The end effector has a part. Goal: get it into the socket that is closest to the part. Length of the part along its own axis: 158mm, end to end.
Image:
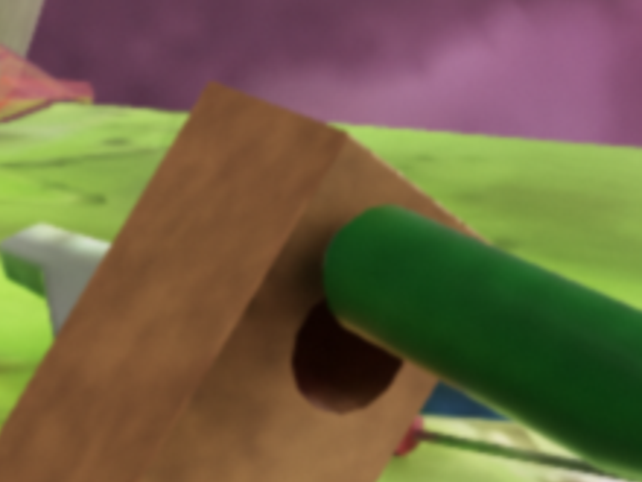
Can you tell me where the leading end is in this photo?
(355, 258)
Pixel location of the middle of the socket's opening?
(351, 349)
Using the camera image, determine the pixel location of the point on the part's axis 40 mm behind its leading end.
(562, 358)
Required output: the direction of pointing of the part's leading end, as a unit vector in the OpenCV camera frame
[-0.57, -0.36, 0.74]
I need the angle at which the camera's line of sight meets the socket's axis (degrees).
39°
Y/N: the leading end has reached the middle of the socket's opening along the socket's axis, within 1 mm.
yes
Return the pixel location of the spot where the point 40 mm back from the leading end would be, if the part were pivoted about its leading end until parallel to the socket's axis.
(556, 356)
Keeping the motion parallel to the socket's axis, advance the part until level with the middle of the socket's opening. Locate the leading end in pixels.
(353, 257)
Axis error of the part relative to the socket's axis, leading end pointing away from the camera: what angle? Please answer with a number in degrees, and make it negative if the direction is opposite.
-1
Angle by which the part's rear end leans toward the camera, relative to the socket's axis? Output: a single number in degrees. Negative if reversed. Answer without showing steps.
-1
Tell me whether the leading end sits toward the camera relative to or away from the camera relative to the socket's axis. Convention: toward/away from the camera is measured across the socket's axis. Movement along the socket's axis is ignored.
toward
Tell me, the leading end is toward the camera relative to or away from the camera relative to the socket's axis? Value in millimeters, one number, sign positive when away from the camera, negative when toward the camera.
-7.0
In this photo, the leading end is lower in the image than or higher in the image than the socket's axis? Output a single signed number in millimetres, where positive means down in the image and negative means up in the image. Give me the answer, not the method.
-10.9
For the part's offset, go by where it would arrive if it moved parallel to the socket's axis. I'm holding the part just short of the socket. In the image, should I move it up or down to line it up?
down
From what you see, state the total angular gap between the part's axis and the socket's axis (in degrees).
1°
